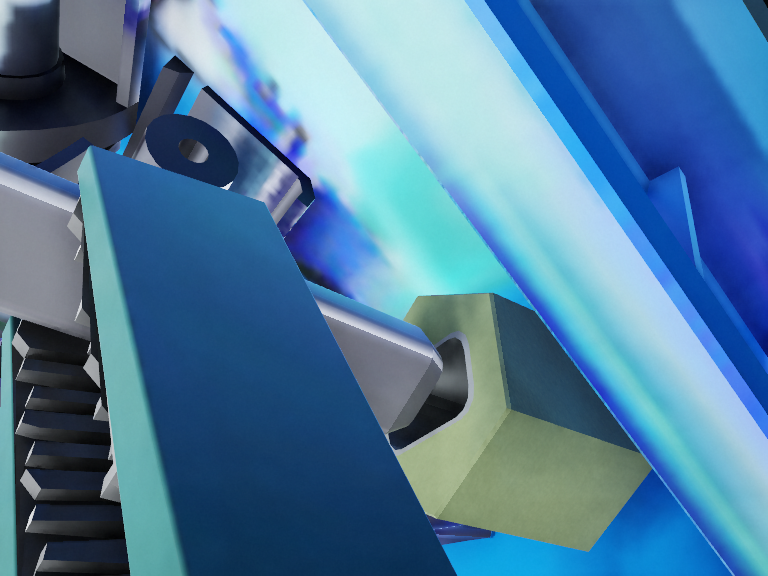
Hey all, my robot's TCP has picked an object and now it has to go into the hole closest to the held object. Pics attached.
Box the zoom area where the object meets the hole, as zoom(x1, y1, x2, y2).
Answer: zoom(340, 320, 560, 540)
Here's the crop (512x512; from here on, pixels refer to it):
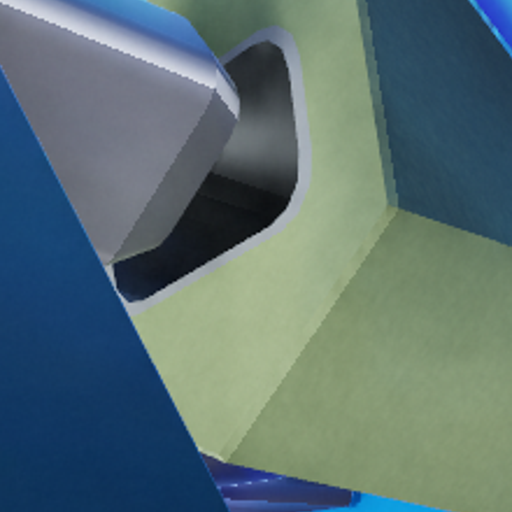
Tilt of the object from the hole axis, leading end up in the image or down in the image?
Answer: Down
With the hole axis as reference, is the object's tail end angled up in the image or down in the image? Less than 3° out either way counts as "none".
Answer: none
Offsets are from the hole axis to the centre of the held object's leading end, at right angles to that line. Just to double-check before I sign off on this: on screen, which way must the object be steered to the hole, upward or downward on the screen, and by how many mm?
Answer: Downward, 0.7 mm
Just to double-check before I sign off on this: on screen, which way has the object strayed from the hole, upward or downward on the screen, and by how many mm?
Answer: Upward, 0.7 mm
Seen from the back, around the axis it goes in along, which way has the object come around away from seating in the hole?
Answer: Counterclockwise
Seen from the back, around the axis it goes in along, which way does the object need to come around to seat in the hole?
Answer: Clockwise
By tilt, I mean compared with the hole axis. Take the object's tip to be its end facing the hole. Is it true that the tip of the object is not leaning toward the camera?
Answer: No
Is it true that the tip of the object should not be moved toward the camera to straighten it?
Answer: Yes
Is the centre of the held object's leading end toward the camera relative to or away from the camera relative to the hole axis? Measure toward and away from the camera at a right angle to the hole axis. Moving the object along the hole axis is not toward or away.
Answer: Toward
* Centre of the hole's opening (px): (197, 173)
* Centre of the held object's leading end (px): (179, 156)
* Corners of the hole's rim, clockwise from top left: (107, 146), (283, 22), (305, 205), (114, 317)
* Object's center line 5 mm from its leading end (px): (123, 136)
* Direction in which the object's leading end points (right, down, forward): [0.82, 0.36, 0.45]
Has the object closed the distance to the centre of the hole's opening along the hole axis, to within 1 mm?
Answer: No
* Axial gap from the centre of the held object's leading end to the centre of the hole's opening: 3.1 mm
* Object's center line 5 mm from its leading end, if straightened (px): (124, 138)
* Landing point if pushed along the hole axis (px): (212, 167)
